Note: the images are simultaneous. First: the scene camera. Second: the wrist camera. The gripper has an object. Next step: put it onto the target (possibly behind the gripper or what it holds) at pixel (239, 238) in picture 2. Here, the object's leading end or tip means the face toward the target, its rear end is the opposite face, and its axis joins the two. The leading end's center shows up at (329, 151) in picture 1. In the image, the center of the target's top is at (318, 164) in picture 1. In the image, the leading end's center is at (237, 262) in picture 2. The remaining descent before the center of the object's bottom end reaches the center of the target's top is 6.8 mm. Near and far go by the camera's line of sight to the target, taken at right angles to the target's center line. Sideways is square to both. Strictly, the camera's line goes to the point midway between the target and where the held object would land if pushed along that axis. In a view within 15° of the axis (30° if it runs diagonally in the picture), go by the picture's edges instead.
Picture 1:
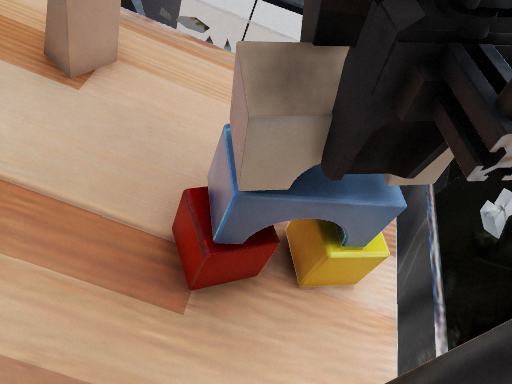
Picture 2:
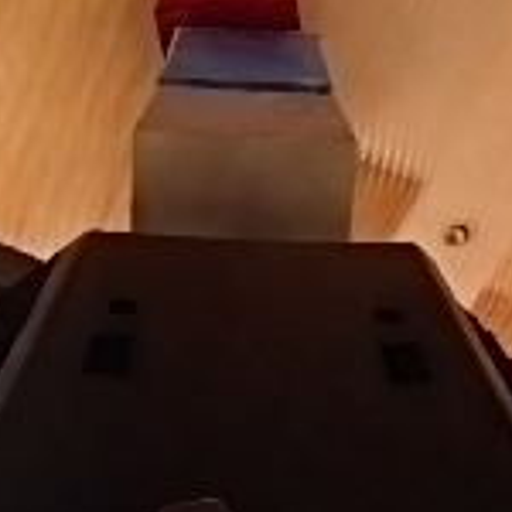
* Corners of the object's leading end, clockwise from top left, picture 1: (228, 119), (403, 118), (434, 185), (238, 192)
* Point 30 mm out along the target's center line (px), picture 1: (363, 95)
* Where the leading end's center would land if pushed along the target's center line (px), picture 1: (320, 164)

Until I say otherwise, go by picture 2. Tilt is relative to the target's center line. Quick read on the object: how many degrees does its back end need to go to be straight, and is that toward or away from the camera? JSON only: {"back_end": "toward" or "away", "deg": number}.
{"back_end": "away", "deg": 11}

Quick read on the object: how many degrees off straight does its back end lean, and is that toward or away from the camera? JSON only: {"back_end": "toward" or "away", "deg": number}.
{"back_end": "toward", "deg": 11}

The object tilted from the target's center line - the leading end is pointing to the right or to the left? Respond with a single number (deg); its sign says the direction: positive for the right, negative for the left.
0
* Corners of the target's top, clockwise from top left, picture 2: (157, 77), (333, 85), (308, 367), (160, 360)

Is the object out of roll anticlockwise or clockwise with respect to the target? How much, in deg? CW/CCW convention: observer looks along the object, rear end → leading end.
Clockwise, 1°
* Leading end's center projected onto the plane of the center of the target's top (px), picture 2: (238, 241)

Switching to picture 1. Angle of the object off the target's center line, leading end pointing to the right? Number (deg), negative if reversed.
9

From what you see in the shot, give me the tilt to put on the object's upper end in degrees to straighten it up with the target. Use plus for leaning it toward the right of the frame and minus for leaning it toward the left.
9°
